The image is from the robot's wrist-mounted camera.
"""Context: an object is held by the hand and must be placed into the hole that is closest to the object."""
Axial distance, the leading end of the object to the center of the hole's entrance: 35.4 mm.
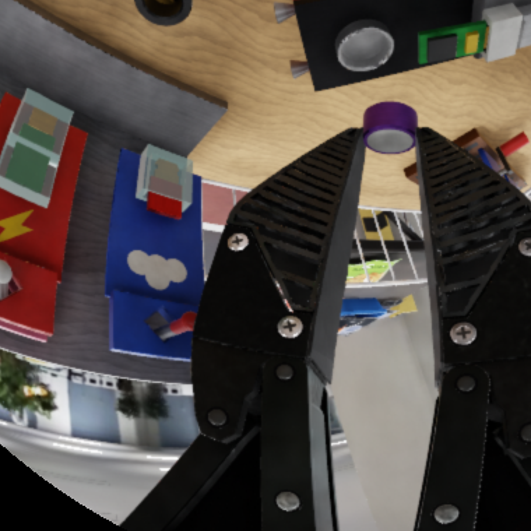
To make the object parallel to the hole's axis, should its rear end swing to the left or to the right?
Right
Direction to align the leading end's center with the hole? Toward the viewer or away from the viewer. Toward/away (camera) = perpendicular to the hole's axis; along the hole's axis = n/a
Away
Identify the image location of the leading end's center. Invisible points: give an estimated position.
[390, 116]
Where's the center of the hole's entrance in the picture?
[366, 50]
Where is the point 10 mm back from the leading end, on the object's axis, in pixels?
[390, 141]
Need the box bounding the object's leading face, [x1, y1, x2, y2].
[363, 100, 417, 130]
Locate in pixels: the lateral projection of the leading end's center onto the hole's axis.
[389, 119]
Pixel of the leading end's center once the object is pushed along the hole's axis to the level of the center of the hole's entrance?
[366, 47]
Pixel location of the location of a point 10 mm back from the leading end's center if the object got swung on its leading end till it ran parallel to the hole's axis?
[398, 139]
